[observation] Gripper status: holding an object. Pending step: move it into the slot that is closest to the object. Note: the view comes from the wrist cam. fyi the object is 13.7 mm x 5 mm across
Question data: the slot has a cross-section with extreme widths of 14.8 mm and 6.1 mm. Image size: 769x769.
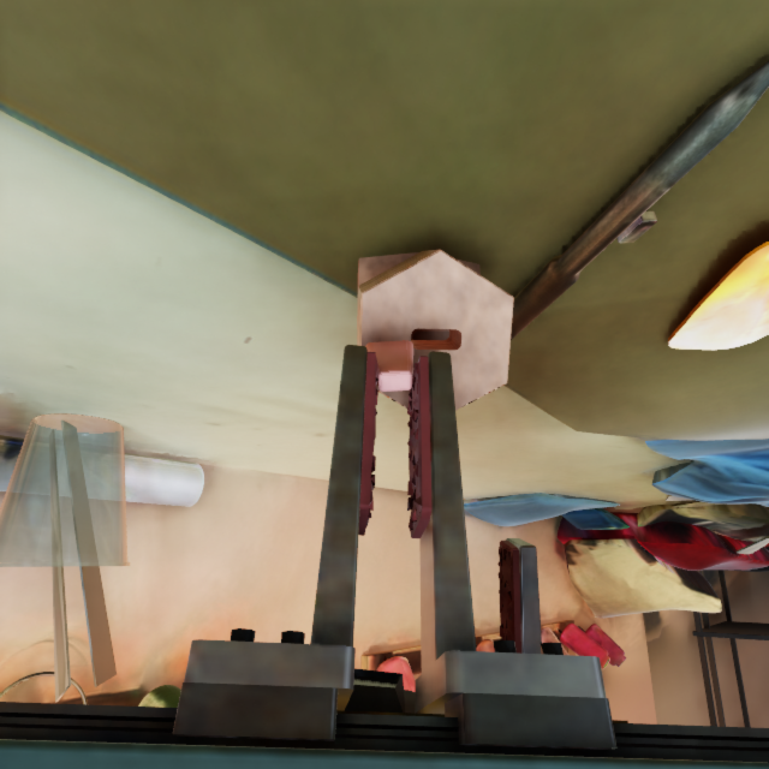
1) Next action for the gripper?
Swing the object's rear end 4° toward the top of the picture, pivoting on its leading end. Roll it 5° clockwise, as seen from its rear end. Move the object 13.9 mm to the right and 2.3 mm toward the top of the picture. Then slide it straight in.
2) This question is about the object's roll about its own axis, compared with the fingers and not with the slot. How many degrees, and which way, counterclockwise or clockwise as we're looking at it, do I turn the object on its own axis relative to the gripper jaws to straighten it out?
8 degrees clockwise
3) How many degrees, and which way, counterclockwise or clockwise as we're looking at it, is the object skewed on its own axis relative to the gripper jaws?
8 degrees counterclockwise
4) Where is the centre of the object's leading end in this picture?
x=389, y=348
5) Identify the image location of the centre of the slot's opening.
x=436, y=339
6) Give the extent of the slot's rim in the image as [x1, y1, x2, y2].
[411, 328, 461, 350]
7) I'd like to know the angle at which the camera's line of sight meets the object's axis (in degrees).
13°
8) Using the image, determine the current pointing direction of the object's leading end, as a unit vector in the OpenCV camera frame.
[-0.03, -0.29, 0.96]
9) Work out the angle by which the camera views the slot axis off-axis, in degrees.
12°
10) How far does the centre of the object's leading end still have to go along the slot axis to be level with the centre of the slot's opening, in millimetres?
Hard to tell from nearly end-on: probably 0 to 8 mm. A side view would settle it.
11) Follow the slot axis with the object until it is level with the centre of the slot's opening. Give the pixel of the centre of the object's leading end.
x=388, y=347
